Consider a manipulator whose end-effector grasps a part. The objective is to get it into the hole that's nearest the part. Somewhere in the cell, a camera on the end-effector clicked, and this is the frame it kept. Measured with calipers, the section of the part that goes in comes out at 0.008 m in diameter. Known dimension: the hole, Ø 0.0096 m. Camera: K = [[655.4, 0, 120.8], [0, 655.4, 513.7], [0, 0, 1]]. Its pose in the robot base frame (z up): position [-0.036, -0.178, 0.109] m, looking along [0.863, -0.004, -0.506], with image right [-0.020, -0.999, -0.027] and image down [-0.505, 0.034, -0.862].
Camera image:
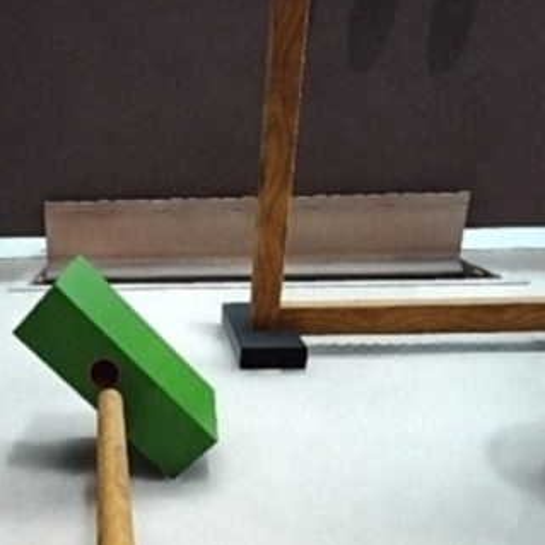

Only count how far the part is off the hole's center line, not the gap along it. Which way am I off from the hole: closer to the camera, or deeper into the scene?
Deeper into the scene.
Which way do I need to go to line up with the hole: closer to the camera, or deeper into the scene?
Closer to the camera.
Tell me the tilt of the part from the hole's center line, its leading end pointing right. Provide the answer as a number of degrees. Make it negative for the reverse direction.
-7
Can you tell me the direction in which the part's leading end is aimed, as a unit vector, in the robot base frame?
[1.00, 0.01, 0.00]
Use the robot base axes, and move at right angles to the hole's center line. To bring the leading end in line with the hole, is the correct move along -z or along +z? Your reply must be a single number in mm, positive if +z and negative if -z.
6.4
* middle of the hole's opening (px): (104, 373)
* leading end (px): (109, 399)
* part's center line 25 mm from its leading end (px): (110, 430)
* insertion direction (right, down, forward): [0.09, -0.51, 0.86]
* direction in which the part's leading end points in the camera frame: [-0.03, -0.51, 0.86]
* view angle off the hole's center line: 20°
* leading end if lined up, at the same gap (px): (101, 380)
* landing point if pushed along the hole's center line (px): (111, 392)
